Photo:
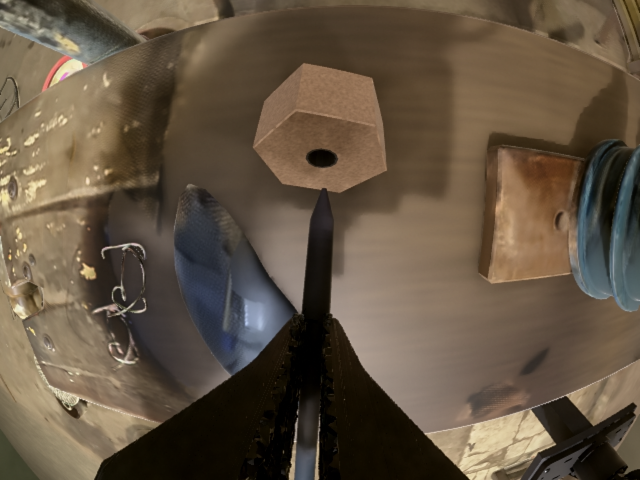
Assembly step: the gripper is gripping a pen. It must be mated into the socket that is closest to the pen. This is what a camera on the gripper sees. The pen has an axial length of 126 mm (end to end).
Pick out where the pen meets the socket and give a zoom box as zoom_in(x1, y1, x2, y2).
zoom_in(260, 150, 420, 310)
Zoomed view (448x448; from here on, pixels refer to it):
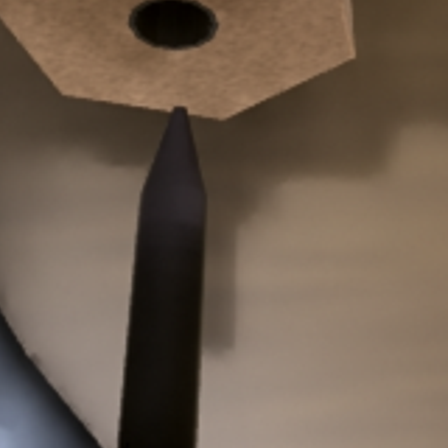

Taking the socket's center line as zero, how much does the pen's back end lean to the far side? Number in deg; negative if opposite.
8

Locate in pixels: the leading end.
[179, 108]

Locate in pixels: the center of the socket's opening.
[173, 24]

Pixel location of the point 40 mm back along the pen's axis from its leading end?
[159, 411]

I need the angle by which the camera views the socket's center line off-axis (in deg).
53°

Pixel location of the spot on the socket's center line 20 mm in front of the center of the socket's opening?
[164, 146]

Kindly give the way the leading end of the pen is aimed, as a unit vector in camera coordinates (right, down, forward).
[0.07, -0.97, 0.24]

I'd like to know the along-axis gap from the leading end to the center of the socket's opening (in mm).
14.0 mm

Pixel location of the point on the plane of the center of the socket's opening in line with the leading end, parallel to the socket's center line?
[185, 26]

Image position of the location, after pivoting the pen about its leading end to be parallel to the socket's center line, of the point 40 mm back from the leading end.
[161, 406]

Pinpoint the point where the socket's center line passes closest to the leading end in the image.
[167, 107]
